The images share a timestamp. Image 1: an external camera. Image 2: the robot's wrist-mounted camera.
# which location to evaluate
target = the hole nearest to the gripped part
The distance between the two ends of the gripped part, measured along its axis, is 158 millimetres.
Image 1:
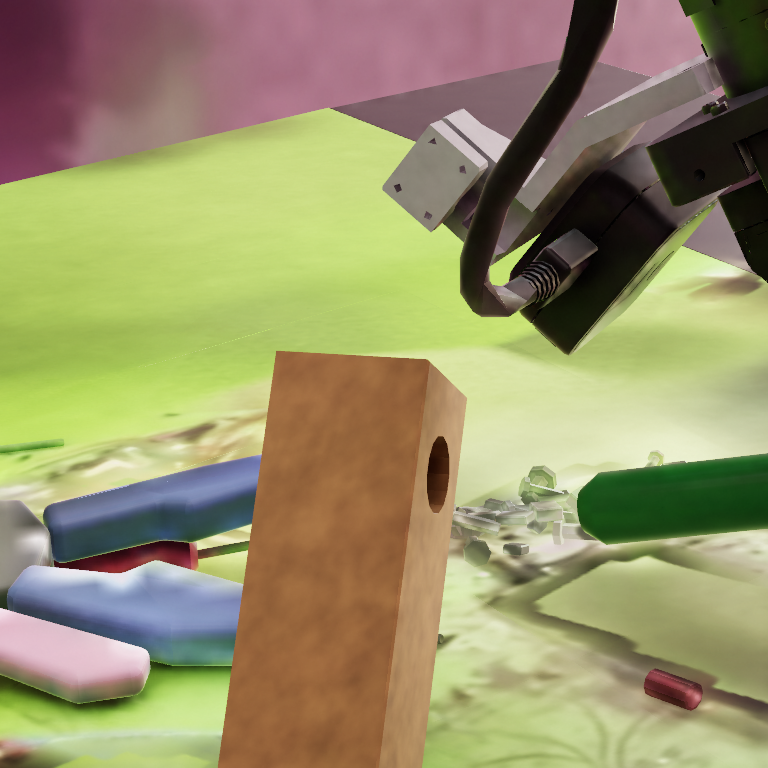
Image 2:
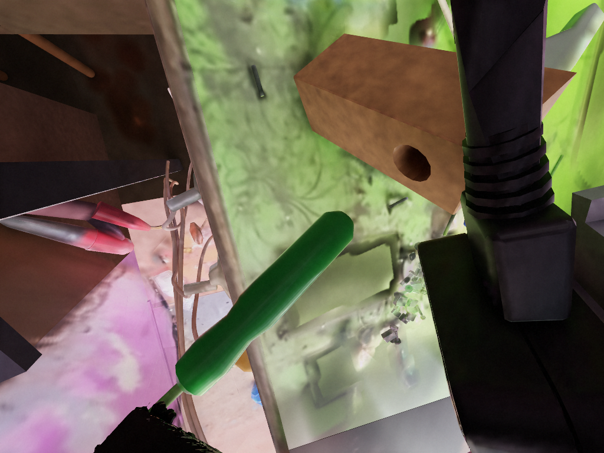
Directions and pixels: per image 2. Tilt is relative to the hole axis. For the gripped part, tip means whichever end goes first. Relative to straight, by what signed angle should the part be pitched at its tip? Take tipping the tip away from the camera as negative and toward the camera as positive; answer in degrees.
+13°
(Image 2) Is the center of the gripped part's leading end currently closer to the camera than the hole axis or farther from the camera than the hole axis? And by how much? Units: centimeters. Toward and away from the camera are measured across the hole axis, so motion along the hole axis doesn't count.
farther, 0.81 cm
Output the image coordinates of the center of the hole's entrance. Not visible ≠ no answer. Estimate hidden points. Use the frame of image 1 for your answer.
(438, 474)
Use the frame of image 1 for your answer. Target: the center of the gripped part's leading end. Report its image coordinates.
(584, 510)
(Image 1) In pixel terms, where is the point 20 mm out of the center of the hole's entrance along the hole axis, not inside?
(522, 480)
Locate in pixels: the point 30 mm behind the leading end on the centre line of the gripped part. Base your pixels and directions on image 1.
(708, 496)
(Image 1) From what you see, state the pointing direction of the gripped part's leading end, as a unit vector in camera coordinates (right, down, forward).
[-0.89, 0.13, 0.43]
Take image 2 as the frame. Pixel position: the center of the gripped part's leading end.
(344, 219)
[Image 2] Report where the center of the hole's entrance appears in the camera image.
(410, 163)
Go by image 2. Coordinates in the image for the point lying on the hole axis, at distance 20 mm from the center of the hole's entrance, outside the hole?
(374, 196)
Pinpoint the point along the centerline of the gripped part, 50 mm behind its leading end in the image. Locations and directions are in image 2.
(258, 305)
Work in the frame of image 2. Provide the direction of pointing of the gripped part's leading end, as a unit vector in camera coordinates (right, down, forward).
[0.70, -0.66, 0.28]
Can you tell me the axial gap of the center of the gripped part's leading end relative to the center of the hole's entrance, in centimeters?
3.37 cm
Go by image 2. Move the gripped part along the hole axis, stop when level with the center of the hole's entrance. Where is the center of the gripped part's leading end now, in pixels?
(400, 169)
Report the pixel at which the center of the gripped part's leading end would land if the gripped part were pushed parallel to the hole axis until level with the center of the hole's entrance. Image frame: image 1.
(443, 500)
